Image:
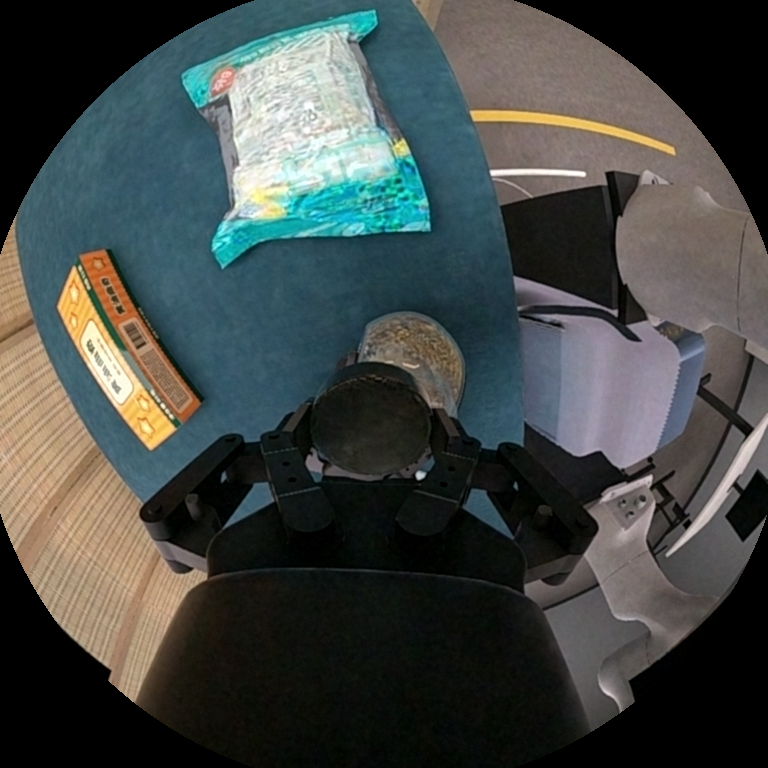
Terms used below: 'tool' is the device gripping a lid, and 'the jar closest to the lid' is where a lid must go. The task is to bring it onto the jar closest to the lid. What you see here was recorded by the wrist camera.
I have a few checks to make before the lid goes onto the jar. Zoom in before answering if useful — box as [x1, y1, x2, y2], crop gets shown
[250, 230, 520, 500]
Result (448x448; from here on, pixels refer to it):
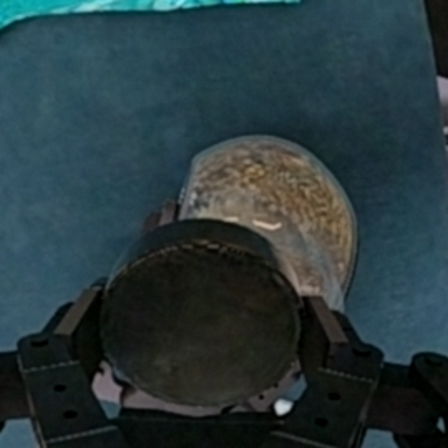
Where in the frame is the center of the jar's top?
[262, 319]
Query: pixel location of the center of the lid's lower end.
[203, 305]
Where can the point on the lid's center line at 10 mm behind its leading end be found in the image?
[202, 323]
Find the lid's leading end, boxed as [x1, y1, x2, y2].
[108, 216, 298, 376]
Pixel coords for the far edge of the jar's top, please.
[263, 380]
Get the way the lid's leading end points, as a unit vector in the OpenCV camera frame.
[-0.01, -0.47, 0.88]
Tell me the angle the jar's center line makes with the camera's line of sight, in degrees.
36
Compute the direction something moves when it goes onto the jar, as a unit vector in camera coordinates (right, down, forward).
[-0.02, -0.46, 0.89]
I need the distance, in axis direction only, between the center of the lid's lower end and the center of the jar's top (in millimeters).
4.8
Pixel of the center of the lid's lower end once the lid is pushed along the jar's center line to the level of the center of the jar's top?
[203, 297]
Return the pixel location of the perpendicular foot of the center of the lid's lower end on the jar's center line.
[263, 327]
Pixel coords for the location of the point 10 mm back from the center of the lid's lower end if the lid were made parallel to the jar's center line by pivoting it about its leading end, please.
[202, 323]
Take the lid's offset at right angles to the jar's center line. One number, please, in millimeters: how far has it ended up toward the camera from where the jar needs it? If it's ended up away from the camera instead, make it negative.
+11.0 mm
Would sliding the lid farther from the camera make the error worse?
No
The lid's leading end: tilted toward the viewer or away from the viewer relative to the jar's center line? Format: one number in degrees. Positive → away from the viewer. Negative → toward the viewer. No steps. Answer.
0
